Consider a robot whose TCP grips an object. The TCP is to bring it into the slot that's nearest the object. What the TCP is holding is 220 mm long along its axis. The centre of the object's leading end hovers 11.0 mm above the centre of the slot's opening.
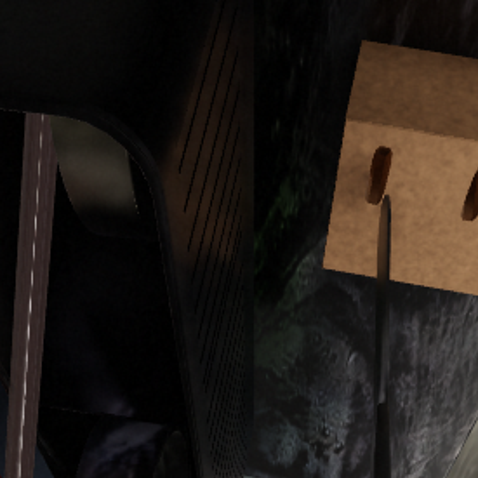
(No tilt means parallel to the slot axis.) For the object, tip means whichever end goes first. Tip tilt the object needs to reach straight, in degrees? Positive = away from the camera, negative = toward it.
-10°
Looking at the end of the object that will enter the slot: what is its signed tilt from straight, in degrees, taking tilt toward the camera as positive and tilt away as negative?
-10°
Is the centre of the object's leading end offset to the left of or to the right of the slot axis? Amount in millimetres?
4 mm right
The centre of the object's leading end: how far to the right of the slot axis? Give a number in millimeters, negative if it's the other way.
+4
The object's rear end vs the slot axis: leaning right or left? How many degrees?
6° right
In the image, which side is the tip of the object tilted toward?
Left
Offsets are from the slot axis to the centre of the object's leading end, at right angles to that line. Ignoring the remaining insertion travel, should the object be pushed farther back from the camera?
No.
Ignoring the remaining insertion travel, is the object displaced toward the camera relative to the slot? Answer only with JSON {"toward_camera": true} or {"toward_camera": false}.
{"toward_camera": false}
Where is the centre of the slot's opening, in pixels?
(378, 176)
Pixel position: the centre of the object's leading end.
(384, 203)
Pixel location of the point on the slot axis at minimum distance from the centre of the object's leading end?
(374, 199)
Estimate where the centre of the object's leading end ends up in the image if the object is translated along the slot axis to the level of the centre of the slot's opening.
(388, 181)
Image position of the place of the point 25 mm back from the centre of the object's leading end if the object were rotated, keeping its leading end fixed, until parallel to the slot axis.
(374, 257)
